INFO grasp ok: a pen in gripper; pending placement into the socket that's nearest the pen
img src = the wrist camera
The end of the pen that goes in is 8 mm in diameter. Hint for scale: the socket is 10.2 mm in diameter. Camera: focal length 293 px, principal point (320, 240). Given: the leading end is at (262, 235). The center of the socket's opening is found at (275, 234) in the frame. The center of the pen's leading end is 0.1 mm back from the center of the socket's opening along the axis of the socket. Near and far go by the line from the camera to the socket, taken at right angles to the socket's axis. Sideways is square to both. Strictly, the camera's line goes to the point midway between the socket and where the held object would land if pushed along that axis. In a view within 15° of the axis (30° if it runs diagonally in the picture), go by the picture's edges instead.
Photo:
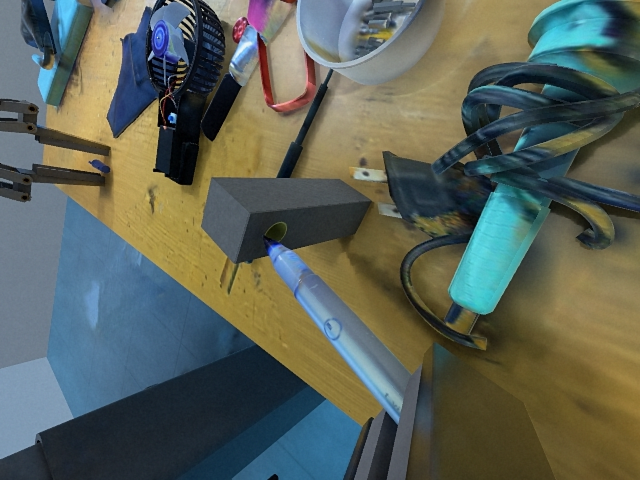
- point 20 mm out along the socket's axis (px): (310, 266)
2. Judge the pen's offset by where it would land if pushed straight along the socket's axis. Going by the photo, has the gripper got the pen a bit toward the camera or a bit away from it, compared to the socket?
A bit toward the camera, 5 mm.
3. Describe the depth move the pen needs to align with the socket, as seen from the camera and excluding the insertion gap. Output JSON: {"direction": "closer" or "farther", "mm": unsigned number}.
{"direction": "farther", "mm": 5}
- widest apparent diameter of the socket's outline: 27 px
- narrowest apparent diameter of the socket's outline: 15 px
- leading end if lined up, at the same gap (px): (275, 234)
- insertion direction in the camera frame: [-0.68, -0.57, 0.46]
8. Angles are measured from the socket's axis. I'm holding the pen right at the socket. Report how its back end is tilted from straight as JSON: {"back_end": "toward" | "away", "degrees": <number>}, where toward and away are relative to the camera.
{"back_end": "toward", "degrees": 6}
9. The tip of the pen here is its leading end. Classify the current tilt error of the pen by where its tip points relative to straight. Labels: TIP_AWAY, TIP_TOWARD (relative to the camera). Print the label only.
TIP_AWAY
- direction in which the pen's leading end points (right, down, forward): [-0.60, -0.57, 0.56]
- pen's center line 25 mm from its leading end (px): (301, 279)
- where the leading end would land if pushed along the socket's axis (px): (262, 235)
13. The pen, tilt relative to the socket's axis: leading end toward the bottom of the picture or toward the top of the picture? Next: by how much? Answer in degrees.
4 degrees up
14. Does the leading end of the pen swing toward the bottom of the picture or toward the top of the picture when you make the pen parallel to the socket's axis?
down
